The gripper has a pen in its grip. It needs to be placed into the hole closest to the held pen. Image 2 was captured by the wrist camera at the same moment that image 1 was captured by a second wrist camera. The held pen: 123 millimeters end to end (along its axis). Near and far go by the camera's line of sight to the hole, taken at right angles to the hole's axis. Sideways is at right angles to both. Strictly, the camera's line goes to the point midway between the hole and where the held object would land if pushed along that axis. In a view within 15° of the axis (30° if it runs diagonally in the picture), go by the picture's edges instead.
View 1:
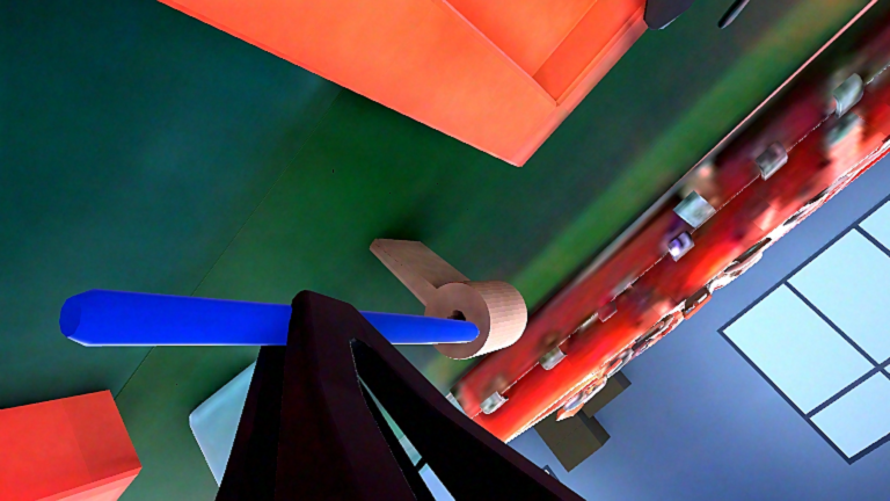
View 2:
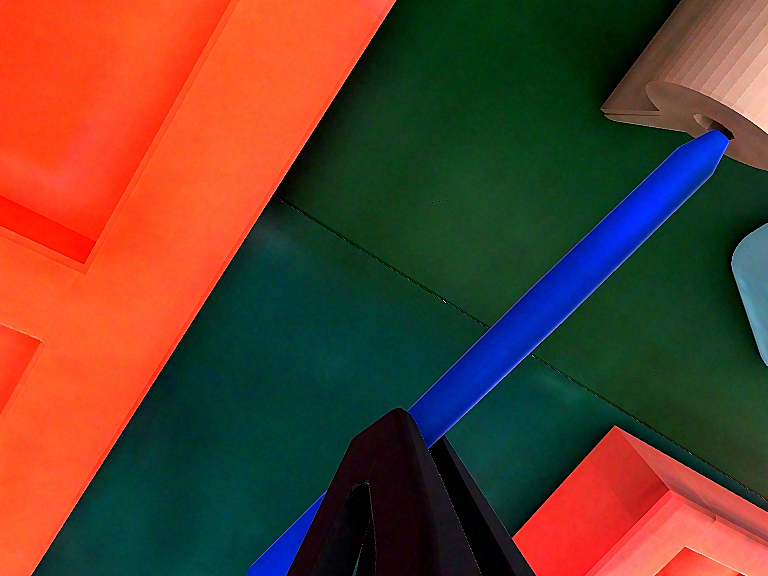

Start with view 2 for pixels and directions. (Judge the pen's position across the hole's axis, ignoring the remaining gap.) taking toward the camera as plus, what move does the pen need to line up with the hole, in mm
-9 mm
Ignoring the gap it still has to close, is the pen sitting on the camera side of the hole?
Yes
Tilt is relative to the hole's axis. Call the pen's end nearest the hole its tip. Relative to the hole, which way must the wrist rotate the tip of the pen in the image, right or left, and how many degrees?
Left, 7 degrees
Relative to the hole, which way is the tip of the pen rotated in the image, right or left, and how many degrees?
Right, 7 degrees
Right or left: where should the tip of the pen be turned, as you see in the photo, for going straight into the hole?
left
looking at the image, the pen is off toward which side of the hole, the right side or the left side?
the right side
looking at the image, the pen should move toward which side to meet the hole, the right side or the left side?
the left side
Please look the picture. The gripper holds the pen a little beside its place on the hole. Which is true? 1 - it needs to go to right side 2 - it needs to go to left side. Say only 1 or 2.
2
